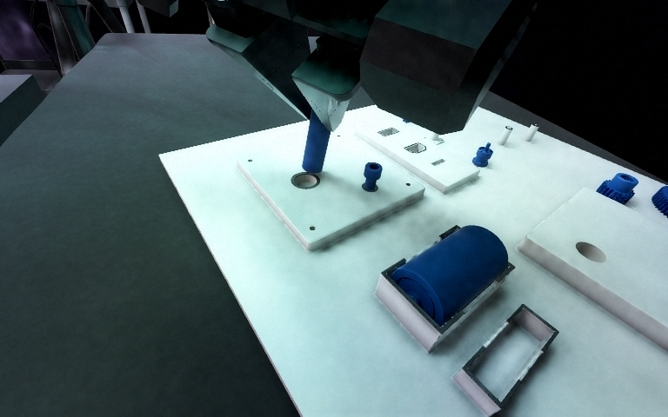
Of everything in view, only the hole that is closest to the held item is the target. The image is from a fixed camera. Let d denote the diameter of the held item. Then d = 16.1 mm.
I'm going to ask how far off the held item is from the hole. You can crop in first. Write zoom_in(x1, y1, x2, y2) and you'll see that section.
zoom_in(250, 90, 350, 190)
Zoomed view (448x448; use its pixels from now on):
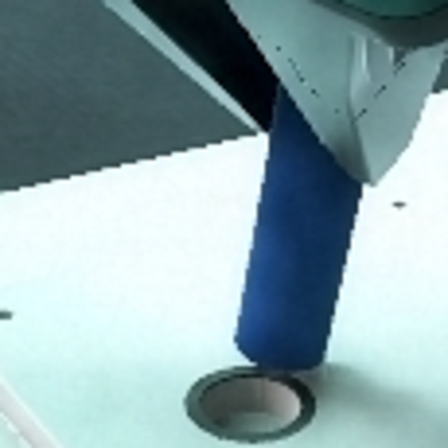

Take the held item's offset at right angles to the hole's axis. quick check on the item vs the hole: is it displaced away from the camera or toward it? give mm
away from the camera, 9.9 mm

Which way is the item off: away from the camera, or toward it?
away
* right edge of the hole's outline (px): [301, 405]
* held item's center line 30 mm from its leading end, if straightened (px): [286, 189]
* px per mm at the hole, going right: 5.9
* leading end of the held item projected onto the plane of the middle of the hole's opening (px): [278, 371]
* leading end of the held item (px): [279, 348]
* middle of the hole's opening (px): [250, 403]
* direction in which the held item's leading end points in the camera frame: [-0.22, 0.76, 0.61]
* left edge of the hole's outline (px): [199, 401]

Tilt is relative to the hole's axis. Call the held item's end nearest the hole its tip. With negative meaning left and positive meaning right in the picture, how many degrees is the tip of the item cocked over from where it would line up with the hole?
-8°

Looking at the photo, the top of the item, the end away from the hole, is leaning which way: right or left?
right
